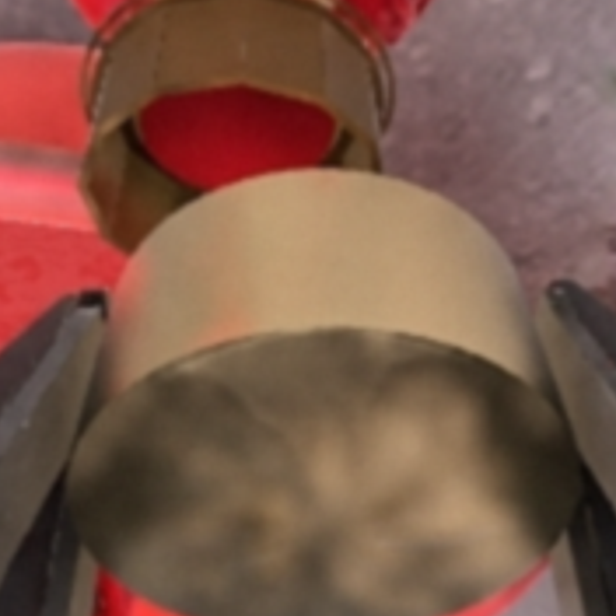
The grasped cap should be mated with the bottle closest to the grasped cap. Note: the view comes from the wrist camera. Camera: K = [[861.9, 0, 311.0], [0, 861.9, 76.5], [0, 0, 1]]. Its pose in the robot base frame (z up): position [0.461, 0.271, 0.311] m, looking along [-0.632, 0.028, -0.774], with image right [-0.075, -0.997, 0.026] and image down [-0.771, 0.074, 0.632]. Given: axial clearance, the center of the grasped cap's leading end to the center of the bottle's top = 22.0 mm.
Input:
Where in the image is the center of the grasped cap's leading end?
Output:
x=318, y=330
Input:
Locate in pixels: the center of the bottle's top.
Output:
x=235, y=195
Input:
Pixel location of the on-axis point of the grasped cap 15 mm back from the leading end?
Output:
x=322, y=443
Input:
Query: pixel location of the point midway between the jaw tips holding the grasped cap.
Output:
x=320, y=330
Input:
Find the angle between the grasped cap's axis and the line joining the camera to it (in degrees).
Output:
47°
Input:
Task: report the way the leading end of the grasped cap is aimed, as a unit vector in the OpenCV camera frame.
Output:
[-0.02, -0.51, 0.86]
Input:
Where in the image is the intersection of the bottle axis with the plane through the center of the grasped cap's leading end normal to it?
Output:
x=227, y=334
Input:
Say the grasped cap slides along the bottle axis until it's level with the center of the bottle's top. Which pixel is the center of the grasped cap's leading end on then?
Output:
x=312, y=191
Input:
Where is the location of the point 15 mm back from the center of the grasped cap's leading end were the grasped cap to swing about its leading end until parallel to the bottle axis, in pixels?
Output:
x=322, y=456
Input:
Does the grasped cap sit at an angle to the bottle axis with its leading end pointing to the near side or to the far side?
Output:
Far side
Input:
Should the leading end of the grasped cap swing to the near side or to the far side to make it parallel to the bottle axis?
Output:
Near side
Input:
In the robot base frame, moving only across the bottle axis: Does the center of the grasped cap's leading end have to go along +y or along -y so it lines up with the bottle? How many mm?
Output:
+y, 10.6 mm
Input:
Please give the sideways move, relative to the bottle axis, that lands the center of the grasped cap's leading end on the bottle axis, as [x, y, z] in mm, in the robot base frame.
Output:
[0.4, 10.6, 0.0]
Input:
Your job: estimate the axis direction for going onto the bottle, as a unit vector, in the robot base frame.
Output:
[0.00, 0.00, -1.00]
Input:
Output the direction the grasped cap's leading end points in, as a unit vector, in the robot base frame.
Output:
[-0.15, 0.01, -0.99]
